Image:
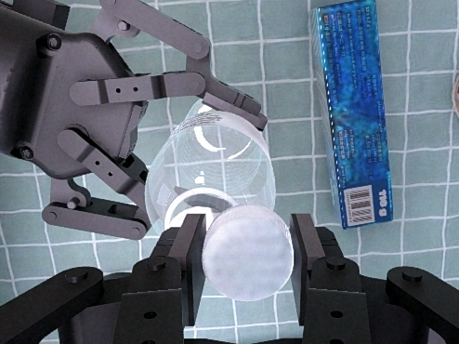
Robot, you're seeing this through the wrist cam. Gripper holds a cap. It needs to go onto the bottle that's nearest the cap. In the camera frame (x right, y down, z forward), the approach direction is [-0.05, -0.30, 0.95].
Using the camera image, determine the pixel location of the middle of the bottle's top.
[202, 241]

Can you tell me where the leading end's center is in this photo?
[248, 244]

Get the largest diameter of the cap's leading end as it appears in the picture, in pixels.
87 px

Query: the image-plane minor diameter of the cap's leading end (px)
79 px

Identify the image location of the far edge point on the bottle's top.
[199, 274]

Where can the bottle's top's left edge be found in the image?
[164, 238]

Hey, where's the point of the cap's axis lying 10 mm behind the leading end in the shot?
[248, 257]

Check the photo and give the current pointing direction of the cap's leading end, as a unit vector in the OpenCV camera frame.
[-0.04, -0.29, 0.96]

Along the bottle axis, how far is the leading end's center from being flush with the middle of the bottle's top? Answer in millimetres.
1.9 mm

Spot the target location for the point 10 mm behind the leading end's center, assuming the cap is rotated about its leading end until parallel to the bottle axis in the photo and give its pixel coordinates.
[248, 257]

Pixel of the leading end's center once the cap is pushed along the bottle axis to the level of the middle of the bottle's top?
[248, 242]
